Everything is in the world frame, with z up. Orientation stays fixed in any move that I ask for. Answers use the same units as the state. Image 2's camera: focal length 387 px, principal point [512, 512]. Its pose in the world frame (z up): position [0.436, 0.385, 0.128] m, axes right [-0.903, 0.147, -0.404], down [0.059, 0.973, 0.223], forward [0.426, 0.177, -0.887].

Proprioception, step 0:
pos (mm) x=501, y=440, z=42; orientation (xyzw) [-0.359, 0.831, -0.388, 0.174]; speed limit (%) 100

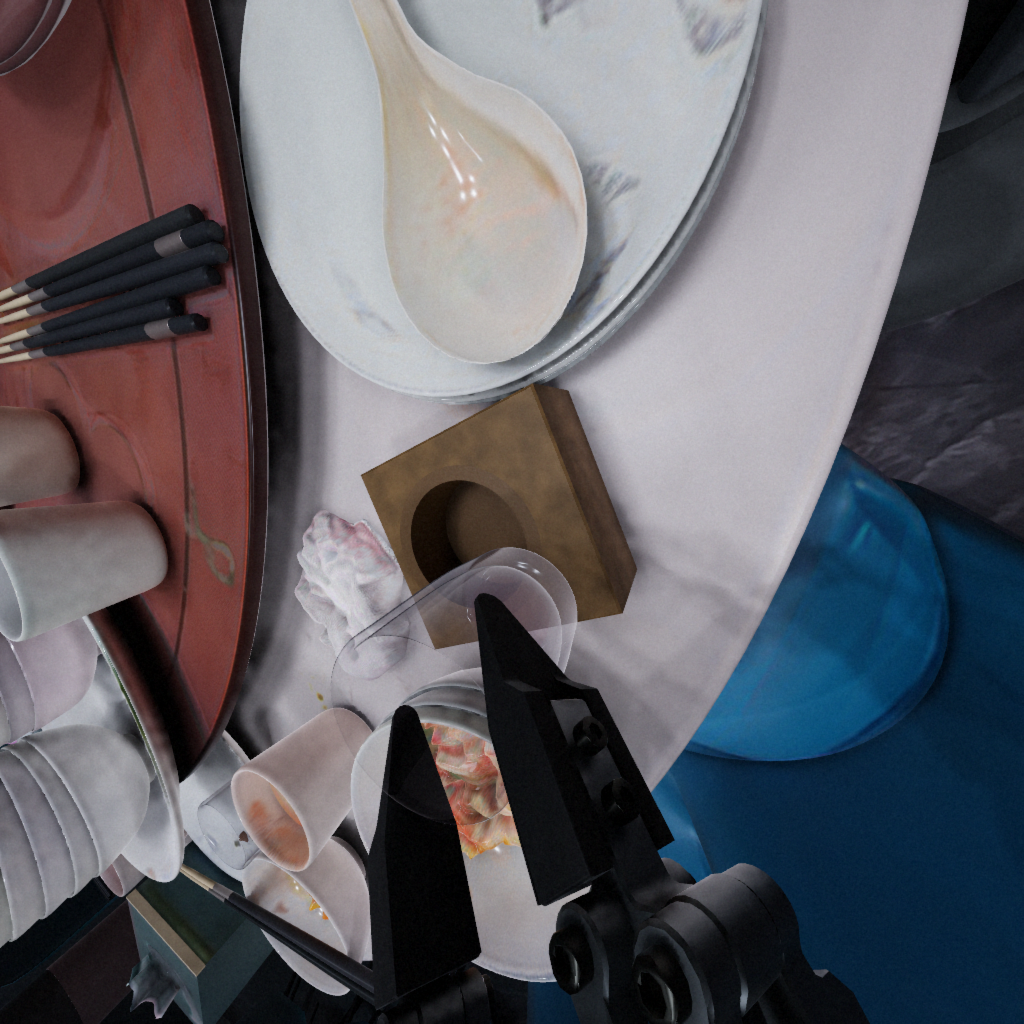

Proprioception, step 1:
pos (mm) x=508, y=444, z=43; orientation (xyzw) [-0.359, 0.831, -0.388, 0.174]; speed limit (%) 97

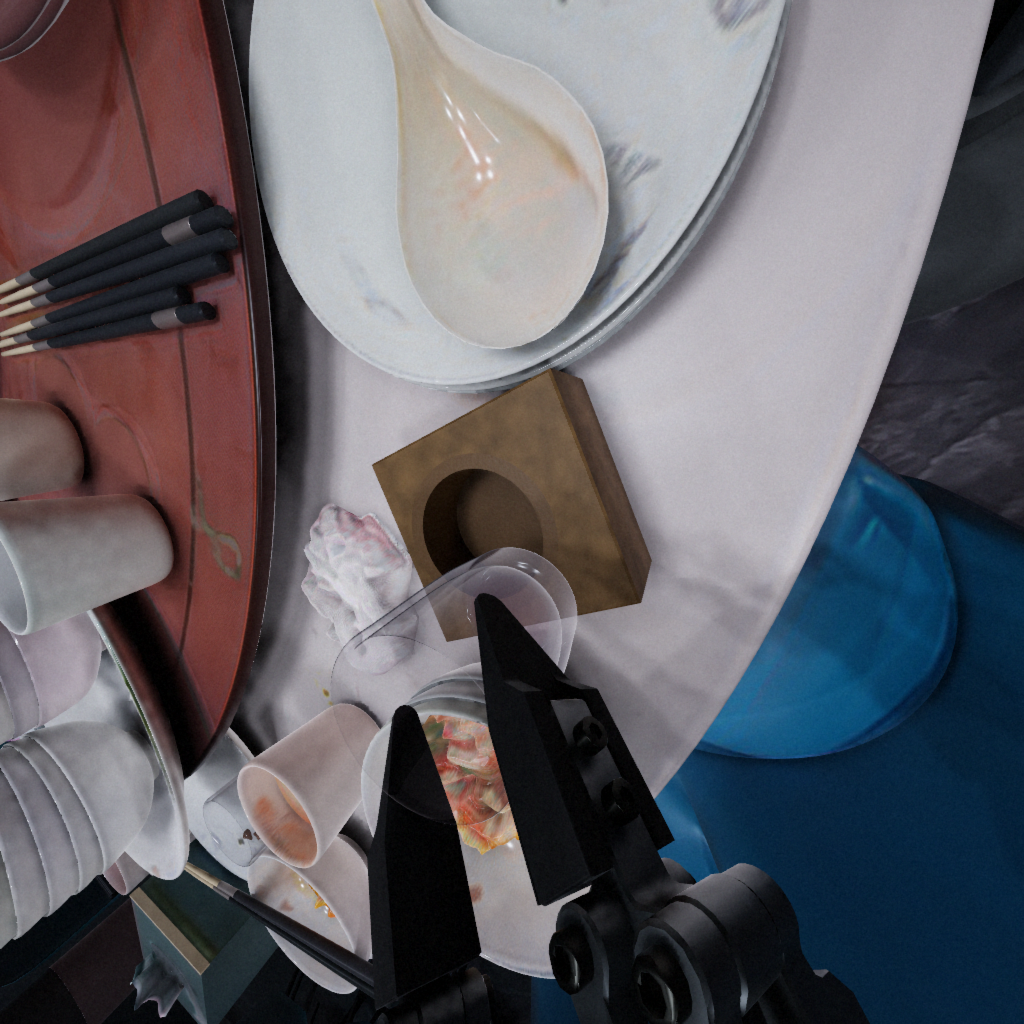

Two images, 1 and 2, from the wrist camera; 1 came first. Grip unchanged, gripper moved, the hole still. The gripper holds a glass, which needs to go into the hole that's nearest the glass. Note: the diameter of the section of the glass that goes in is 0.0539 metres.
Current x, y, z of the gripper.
x=508, y=444, z=43

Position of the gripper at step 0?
x=501, y=440, z=42
